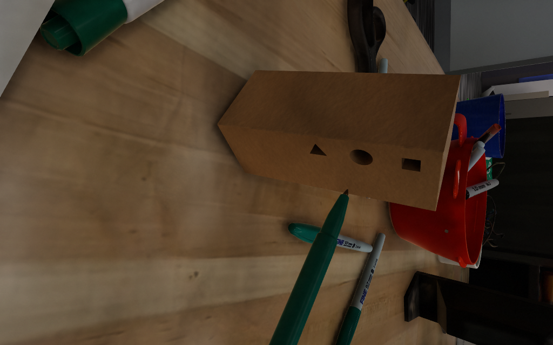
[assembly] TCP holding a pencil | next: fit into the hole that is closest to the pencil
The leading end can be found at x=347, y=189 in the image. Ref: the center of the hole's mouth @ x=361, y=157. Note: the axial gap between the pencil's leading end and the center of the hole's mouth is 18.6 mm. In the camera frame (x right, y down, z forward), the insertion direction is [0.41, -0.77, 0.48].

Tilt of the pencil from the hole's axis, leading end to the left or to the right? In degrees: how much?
right, 1.3°

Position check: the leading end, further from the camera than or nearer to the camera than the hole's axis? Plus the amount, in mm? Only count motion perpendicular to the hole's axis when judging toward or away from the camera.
nearer, 2.2 mm

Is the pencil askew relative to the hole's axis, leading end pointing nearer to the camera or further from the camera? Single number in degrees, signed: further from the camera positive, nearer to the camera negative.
-6.4

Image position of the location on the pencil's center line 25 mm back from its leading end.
x=323, y=246

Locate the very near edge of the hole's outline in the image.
x=363, y=150

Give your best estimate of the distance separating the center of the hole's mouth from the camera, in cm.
14.5 cm

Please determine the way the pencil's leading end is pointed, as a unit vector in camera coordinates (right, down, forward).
[0.43, -0.82, 0.38]

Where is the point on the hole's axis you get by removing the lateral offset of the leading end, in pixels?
x=347, y=192

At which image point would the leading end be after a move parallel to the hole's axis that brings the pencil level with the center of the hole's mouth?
x=361, y=154
